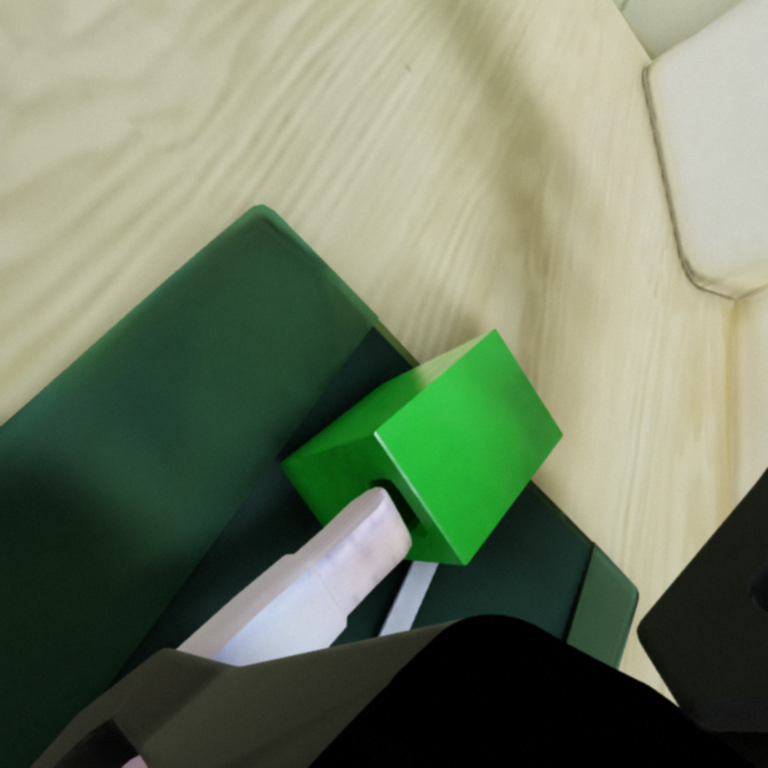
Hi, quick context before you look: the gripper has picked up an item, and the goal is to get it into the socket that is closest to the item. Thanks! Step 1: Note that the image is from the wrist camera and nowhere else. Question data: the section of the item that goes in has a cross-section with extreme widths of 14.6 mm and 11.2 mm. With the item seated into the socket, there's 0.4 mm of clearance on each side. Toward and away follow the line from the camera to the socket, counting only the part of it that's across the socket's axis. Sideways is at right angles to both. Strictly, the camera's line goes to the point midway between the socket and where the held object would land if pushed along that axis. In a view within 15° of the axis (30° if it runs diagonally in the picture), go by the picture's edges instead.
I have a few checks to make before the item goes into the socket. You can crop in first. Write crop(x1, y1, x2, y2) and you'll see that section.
crop(200, 408, 560, 768)
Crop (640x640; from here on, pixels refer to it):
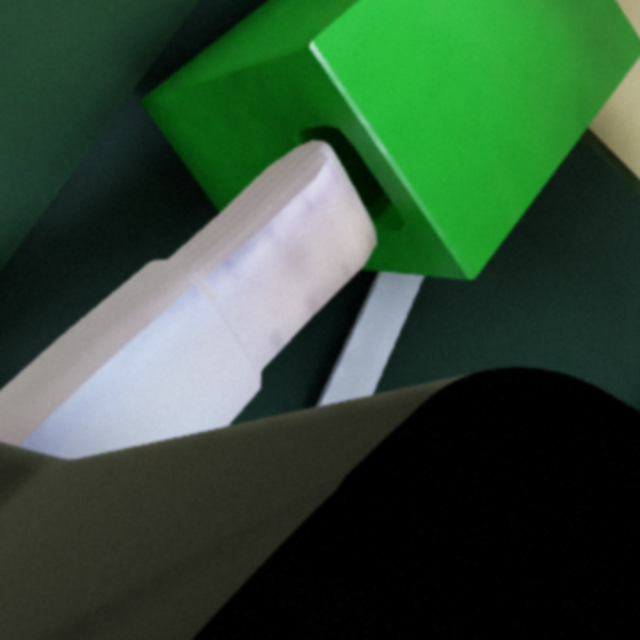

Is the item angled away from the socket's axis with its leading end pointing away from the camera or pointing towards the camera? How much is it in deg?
1° towards

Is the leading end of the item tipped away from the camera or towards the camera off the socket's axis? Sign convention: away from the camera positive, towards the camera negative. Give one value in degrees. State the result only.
-1

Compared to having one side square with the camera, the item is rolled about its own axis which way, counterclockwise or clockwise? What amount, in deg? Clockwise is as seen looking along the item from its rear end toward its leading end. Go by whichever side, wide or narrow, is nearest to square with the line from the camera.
30° clockwise

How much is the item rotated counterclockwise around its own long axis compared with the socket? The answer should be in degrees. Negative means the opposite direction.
-10

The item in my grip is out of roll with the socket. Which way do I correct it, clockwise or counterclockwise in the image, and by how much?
Counterclockwise, by 10°.

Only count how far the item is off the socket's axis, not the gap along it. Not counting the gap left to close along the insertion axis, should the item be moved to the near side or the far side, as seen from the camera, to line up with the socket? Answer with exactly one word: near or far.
far

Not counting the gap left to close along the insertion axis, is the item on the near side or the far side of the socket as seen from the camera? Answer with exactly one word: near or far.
near

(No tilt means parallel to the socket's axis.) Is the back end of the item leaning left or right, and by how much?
Left, 2°

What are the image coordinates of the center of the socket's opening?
x=346, y=179

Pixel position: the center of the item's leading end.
x=344, y=186

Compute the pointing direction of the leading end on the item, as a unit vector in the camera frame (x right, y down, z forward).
[0.68, -0.49, 0.55]

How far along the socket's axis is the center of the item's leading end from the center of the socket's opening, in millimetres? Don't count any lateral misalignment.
2 mm

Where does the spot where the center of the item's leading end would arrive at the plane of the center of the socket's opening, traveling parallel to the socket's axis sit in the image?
x=354, y=175
